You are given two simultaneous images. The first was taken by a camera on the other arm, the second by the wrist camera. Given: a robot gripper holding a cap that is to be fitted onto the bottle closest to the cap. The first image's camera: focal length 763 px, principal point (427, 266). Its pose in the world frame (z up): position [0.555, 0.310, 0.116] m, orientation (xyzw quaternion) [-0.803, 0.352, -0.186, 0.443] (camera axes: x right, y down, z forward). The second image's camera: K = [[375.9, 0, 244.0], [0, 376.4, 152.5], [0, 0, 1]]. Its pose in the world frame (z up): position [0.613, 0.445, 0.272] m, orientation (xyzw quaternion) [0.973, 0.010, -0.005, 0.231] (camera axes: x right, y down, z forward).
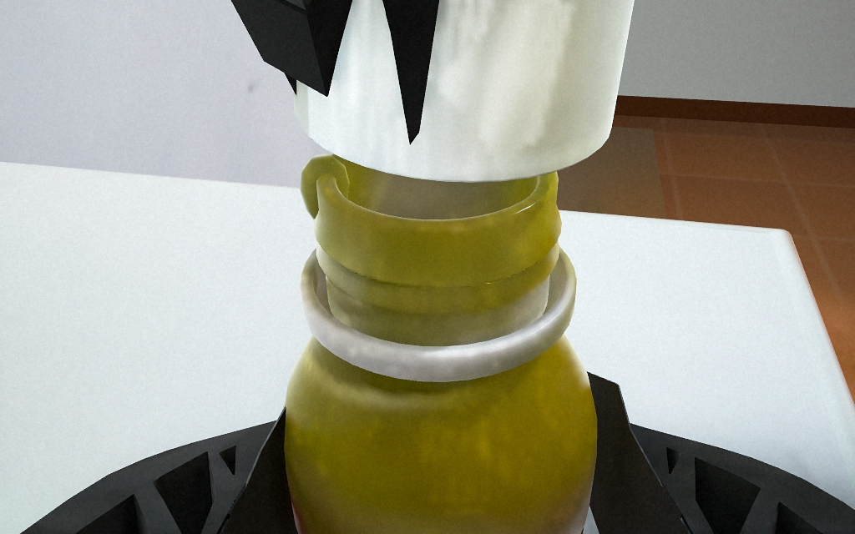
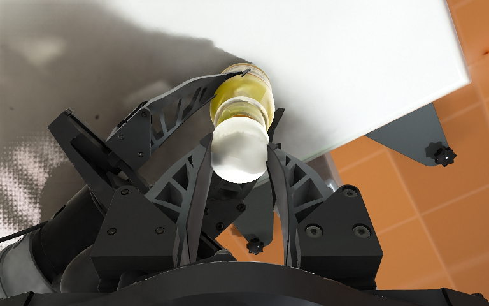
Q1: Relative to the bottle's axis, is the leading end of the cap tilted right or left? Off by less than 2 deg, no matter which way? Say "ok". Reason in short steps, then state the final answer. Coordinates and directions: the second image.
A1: Leading end at (240, 142)
10 mm back along its center line: (239, 152)
If it were straight, that would be at (239, 151)
The difference has a component of 0.4 px right
At about 1.94 px/mm, that's 0.4 / 1.94 = 0.2 mm
Its tail end leans asin(0.2 / 10) = 1° that way, so its leading end points left
Answer: ok

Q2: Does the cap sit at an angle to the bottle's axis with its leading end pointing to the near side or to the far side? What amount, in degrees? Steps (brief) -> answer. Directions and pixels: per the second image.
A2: Leading end at (240, 142)
10 mm back along its center line: (239, 152)
If it were straight, that would be at (239, 151)
The difference has a component of 1.0 px to the far side
At about 1.73 px/mm, that's 1.0 / 1.73 = 0.6 mm
Its tail end leans asin(0.6 / 10) = 3° that way, so its leading end points to the near side
Answer: Near side, 3 deg

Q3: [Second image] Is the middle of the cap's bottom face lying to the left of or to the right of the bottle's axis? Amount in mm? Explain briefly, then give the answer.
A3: Leading end at (240, 142), bottle at (239, 132)
Gap along the axis ≈ 6.9 mm
Pushed straight on, it lands at (240, 137)
Its miss has a component of 0.9 px right
Scale that way ≈ 1.8 px/mm
Offset = 0.9 / 1.8 = 0.5 mm
Answer: Right, 0.5 mm

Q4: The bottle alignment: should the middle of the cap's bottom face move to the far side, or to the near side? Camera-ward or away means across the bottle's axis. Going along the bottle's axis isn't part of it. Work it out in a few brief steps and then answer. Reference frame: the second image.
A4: The second image: leading end at (240, 142), bottle at (239, 132)
The first image: leading end at (452, 110), bottle at (428, 165)
Let g be the gap along the axis, d the offset away from the second image's camera, and s the offset to the right in the second image
s ≈ 0.5 mm
In the second image it looks 5.5 mm out along the axis: 0.4 g + 0.92 d = 5.5
In the first image it looks 5.4 mm out along the axis: 0.91 g - 0.3 d + 0.29 s = 5.4
Solving: g = 6.8 mm, d = 3.0 mm
Answer: Near side

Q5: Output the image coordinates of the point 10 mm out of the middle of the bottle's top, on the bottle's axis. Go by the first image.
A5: (427, 74)

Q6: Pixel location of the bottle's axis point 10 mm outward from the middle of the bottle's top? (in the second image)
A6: (239, 140)

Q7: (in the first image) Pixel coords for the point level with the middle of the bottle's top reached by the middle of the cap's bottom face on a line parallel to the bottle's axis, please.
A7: (452, 172)

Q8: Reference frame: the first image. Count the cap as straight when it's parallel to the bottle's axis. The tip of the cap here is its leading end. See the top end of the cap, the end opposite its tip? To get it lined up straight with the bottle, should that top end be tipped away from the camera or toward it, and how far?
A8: Away from the camera, 2 degrees.
